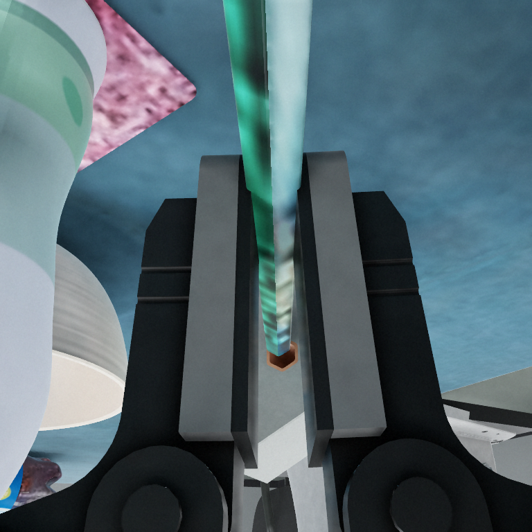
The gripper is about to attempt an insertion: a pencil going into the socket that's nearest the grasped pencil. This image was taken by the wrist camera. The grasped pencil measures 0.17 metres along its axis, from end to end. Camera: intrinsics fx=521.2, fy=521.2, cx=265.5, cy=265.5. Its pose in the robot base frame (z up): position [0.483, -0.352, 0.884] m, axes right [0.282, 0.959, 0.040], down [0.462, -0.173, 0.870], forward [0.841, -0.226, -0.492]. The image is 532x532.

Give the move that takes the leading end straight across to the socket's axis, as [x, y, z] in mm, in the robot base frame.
[0.0, 0.1, 2.0]

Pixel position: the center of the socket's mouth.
(282, 354)

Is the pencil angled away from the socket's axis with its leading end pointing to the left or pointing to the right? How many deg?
Left, 14.6°

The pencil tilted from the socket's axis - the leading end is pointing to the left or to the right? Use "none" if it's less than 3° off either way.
Left

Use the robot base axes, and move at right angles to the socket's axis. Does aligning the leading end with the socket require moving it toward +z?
Yes

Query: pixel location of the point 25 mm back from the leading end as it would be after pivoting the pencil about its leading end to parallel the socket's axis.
(252, 309)

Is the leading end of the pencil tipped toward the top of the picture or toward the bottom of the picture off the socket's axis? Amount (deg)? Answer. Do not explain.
Up, 7.3°

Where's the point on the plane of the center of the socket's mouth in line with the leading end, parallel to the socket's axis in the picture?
(281, 347)

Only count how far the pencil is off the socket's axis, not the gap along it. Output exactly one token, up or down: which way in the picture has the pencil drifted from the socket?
up

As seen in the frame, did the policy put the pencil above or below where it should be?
Above

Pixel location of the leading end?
(278, 343)

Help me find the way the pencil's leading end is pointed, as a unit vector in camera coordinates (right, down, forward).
[0.03, 0.37, 0.93]

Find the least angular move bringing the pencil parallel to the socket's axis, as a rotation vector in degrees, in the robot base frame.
[0, -8, 14]

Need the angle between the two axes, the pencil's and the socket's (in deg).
16.4°
